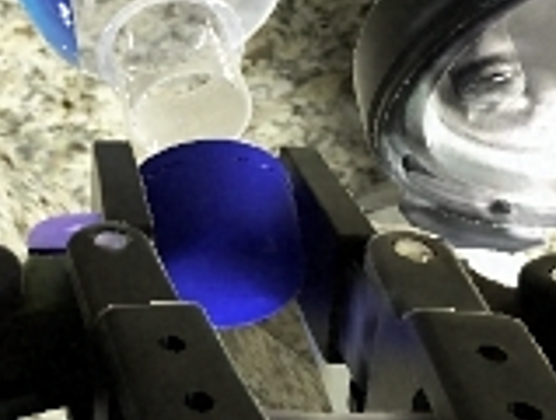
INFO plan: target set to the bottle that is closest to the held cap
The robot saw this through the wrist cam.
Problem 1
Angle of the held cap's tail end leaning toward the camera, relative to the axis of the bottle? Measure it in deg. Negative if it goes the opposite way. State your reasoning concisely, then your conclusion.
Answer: Leading end at [206, 192]
10 mm back along its center line: [213, 238]
If it were straight, that would be at [218, 235]
The difference has a component of 2.3 px away from the camera
At about 3.74 px/mm, that's 2.3 / 3.74 = 0.6 mm
Its tail end leans asin(0.6 / 10) = 3° that way, so its leading end points toward the camera
So: -3
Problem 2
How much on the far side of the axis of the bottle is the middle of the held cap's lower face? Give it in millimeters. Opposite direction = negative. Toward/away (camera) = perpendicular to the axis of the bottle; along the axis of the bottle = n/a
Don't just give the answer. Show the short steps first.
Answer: Leading end at [206, 192], bottle at [188, 115]
Gap along the axis ≈ 18.0 mm
Pushed straight on, it lands at [187, 123]
Its miss has a component of 7.5 px away from the camera
Scale that way ≈ 3.65 px/mm
Offset = 7.5 / 3.65 = 2.1 mm
So: 2.1
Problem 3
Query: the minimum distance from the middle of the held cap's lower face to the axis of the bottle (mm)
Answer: 2.2
